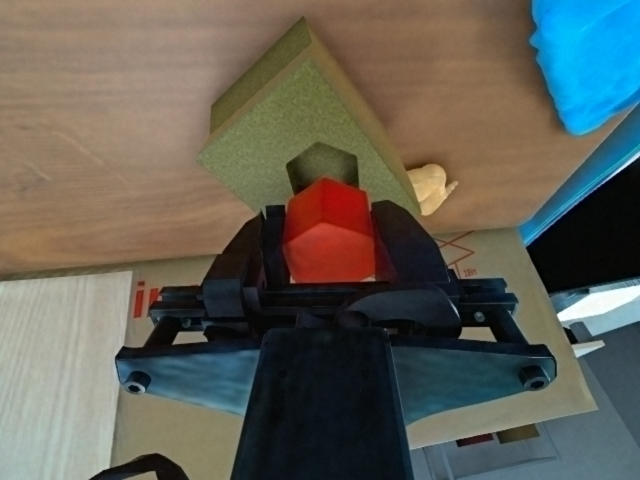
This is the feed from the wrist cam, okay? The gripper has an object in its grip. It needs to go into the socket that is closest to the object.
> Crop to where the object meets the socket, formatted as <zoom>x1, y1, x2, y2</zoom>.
<zoom>240, 90, 440, 290</zoom>
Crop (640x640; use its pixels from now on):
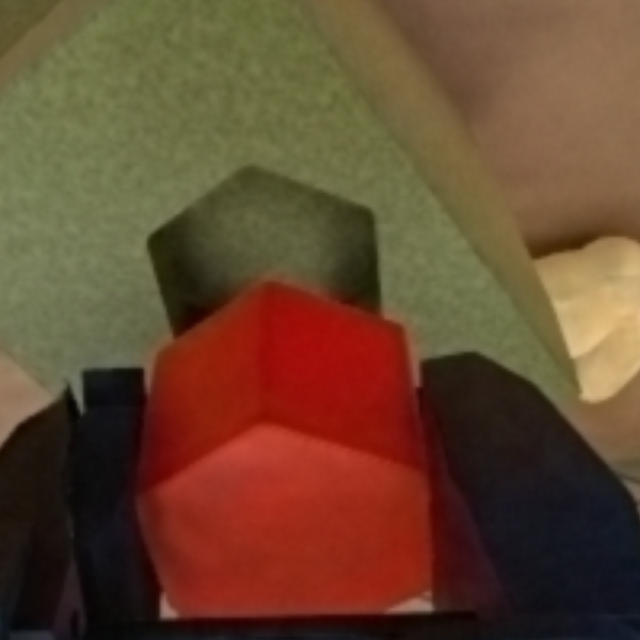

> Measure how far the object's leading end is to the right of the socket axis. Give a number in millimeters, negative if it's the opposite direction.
3.0

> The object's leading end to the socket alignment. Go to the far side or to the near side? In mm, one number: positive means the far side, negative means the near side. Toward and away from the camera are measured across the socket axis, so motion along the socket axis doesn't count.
-1.8

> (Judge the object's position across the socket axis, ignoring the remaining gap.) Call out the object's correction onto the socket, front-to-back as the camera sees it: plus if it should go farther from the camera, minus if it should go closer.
-1.8 mm
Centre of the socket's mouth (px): (267,281)
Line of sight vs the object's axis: 38 degrees
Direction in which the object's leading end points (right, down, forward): [0.02, -0.68, 0.74]

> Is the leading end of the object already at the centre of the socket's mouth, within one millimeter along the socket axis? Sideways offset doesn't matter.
No
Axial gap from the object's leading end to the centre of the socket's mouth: 24.4 mm
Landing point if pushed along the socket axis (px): (288,292)
